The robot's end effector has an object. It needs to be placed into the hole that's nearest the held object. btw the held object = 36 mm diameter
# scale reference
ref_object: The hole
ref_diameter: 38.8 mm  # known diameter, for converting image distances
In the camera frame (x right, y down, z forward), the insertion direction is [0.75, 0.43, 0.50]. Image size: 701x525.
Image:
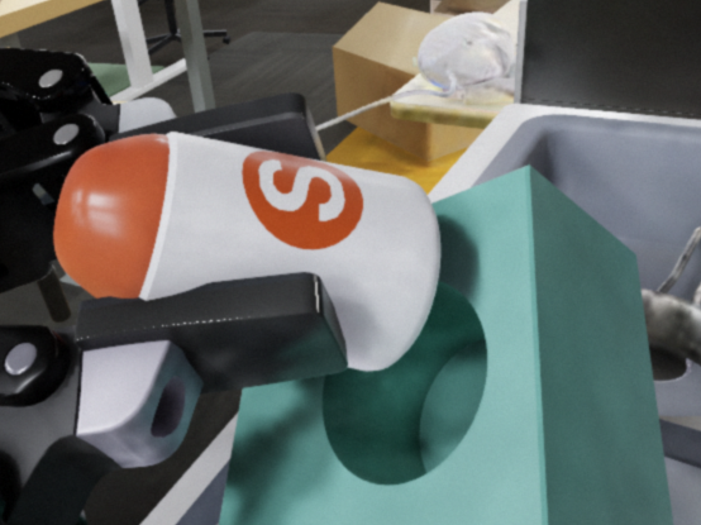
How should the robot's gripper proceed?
Swing the object's rear end 15.8 deg up in the image and 12.2 deg towards the camera, pivoting on its leading end. Shift the object 16 mm down in the image and 4 mm towards the camera. Then push it straight in.
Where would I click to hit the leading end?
(389, 274)
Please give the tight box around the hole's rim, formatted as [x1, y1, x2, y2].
[322, 279, 487, 484]
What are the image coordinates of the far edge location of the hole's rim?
(338, 338)
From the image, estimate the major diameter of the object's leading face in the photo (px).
194
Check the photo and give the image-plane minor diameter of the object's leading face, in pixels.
95
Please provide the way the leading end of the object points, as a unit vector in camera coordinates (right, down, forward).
[0.93, 0.21, 0.30]
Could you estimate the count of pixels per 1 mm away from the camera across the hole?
4.0
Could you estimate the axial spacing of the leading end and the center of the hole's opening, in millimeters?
10
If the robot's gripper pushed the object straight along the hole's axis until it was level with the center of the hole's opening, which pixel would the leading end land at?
(422, 293)
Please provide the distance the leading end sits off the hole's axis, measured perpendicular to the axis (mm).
16
